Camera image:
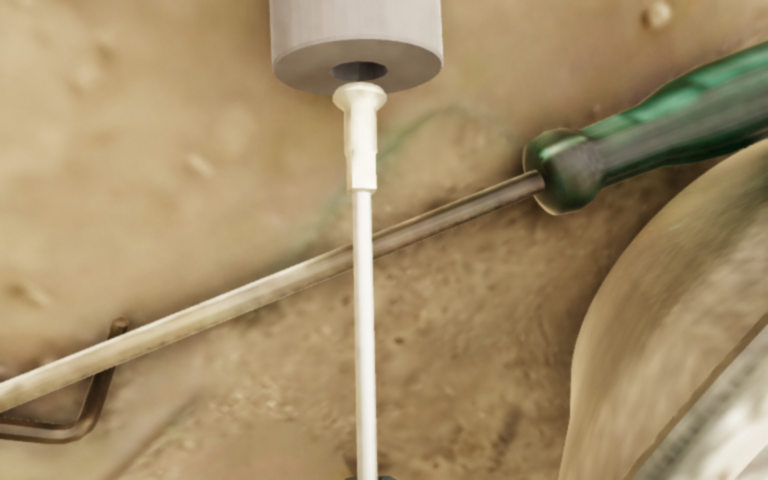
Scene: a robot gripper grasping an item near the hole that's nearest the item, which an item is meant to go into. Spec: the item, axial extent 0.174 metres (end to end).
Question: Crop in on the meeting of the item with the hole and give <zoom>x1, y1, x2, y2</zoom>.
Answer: <zoom>220, 0, 470, 250</zoom>
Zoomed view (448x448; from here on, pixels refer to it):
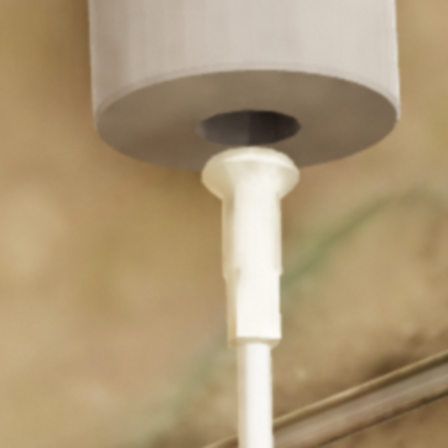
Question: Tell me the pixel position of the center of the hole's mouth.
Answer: [248, 129]
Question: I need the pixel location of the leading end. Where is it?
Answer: [250, 157]
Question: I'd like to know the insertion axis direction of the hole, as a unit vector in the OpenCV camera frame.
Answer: [-0.05, -1.00, 0.04]
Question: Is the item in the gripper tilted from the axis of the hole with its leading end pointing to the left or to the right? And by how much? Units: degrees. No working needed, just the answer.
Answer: 1.4 deg right
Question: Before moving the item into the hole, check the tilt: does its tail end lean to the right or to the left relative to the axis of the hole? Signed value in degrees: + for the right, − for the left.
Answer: -1.4
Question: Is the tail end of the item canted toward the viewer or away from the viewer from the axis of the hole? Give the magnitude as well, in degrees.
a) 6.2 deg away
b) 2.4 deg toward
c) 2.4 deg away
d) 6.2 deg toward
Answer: d
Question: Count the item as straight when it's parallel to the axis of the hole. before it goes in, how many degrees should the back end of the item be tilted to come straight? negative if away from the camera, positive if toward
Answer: -6.2°
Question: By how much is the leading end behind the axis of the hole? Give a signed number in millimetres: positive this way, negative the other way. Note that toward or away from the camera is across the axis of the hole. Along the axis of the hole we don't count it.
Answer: -4
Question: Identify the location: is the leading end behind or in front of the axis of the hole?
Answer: in front
